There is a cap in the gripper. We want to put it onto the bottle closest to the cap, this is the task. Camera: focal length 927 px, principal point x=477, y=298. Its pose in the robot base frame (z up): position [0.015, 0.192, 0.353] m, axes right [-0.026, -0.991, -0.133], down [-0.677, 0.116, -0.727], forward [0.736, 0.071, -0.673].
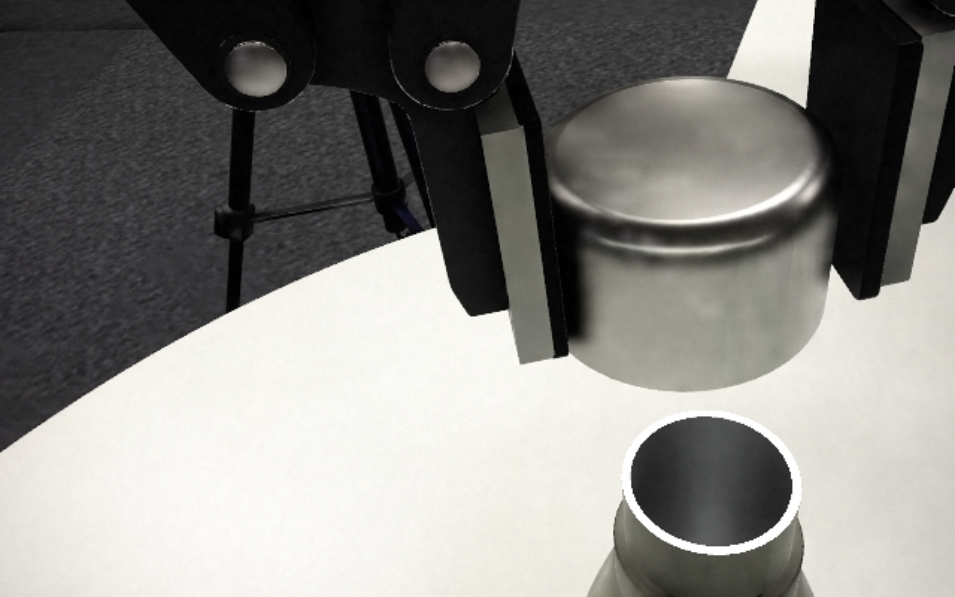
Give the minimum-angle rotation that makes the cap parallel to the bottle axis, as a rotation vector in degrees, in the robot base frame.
[1, 0, 0]
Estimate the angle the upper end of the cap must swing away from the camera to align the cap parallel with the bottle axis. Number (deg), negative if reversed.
0
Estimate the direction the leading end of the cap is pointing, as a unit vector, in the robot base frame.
[-0.01, -0.01, -1.00]
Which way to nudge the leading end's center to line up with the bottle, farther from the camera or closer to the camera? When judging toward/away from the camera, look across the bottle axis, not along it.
Farther
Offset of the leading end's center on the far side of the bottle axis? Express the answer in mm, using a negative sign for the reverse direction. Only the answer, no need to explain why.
-5.6
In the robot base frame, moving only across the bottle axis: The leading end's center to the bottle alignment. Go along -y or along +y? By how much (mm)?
-y, 7.0 mm
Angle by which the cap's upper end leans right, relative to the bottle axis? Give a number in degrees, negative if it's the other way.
-1
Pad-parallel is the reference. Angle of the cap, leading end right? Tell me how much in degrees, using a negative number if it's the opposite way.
0
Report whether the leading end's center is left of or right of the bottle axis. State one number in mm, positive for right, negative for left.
-5.9
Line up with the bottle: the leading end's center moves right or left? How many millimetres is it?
Right, 5.9 mm
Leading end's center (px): x=679, y=296
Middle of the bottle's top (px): x=709, y=477
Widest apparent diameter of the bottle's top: 182 px
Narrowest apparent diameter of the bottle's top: 143 px
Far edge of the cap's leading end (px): x=684, y=213
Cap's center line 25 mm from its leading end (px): x=679, y=151
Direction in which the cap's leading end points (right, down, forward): [0.15, 0.73, 0.67]
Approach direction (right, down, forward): [0.13, 0.73, 0.67]
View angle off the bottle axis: 36°
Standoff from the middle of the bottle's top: 50.5 mm
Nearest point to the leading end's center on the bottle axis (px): x=722, y=272
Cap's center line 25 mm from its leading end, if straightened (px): x=682, y=152
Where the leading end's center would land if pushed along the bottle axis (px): x=675, y=499
